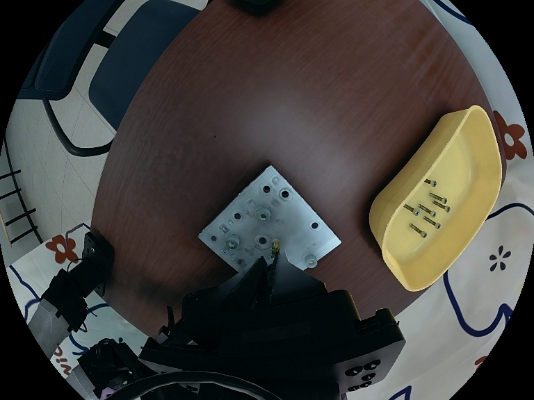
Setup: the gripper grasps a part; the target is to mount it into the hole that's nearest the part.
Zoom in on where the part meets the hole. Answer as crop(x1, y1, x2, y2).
crop(230, 190, 330, 290)
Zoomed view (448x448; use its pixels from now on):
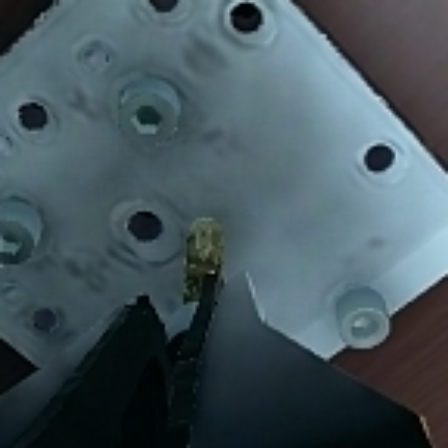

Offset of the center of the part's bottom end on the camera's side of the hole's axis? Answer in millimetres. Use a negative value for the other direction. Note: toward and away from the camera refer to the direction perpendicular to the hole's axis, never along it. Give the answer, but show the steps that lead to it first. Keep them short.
Leading end at x=204, y=230, hole at x=144, y=227
Gap along the axis ≈ 9.4 mm
Pushed straight in, it lands at x=205, y=209
Its miss has a component of 23.6 px towards the camera
Scale that way ≈ 3.78 px/mm
Offset = 23.6 / 3.78 = 6.2 mm
Answer: 6.2

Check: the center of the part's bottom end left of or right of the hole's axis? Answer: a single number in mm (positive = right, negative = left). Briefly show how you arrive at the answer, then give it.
Leading end at x=204, y=230, hole at x=144, y=227
Gap along the axis ≈ 9.4 mm
Pushed straight in, it lands at x=205, y=209
Its miss has a component of 58.5 px right
Scale that way ≈ 4.39 px/mm
Offset = 58.5 / 4.39 = 13.3 mm
Answer: 13.3

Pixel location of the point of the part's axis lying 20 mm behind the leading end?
x=203, y=281

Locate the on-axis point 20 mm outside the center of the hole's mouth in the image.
x=136, y=274

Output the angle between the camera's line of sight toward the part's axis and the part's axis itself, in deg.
30 degrees

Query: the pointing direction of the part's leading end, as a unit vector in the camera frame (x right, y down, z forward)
[0.05, -0.30, 0.95]
